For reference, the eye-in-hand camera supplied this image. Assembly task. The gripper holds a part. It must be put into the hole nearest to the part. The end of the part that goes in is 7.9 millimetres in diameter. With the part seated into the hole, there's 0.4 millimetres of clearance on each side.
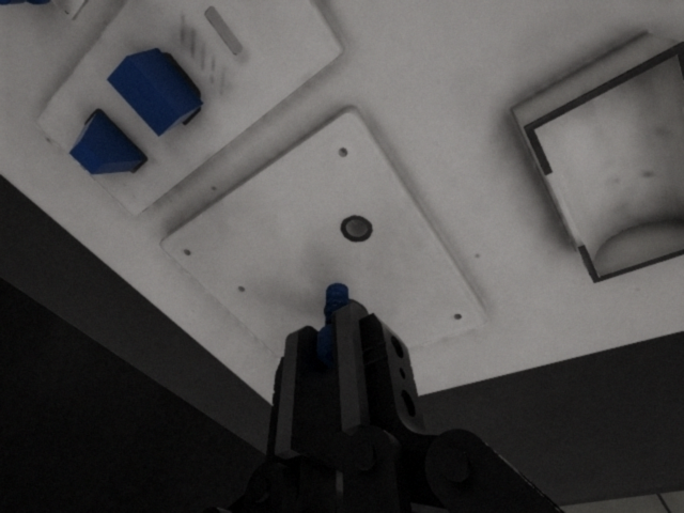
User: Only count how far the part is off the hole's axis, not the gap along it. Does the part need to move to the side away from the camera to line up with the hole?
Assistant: No
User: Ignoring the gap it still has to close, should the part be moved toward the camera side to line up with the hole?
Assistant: Yes
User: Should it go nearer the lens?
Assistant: Yes
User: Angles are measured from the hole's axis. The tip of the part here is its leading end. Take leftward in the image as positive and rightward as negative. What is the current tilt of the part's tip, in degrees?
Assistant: 11°
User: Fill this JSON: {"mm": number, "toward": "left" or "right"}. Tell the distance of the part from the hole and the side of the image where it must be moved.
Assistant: {"mm": 1.0, "toward": "right"}
